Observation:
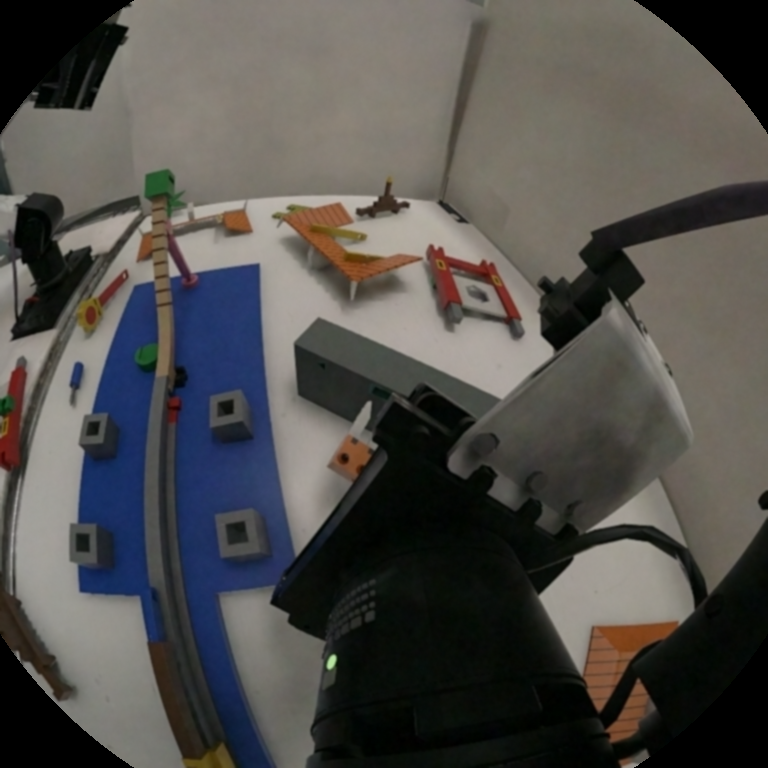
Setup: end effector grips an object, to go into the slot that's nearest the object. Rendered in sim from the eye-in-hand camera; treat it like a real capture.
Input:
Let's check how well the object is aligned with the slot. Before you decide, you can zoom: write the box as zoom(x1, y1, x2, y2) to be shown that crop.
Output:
zoom(320, 370, 460, 510)
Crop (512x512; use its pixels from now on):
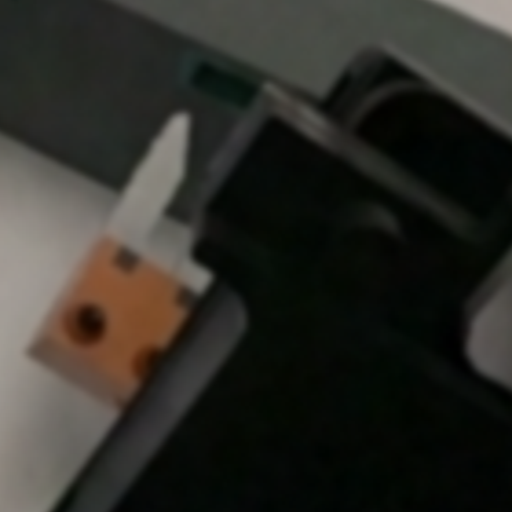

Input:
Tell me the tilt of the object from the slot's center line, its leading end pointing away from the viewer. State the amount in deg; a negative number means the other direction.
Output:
-5

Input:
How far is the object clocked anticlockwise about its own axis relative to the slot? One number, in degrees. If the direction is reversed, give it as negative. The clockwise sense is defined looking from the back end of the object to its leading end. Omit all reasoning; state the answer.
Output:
-16

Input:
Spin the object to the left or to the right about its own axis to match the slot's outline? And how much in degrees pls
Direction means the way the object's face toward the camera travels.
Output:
Left, 16°

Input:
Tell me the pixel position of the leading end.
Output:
(220, 145)

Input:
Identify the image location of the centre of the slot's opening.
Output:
(248, 97)

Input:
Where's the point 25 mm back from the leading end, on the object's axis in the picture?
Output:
(159, 253)

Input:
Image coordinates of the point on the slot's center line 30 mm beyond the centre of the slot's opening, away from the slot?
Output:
(180, 215)

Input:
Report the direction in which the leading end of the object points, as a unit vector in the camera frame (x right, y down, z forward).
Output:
[0.43, -0.72, 0.54]

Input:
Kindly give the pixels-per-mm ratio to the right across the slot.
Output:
5.2

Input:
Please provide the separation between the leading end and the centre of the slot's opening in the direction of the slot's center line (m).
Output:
0.0125 m

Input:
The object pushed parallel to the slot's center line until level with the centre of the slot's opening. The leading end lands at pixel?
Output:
(247, 98)
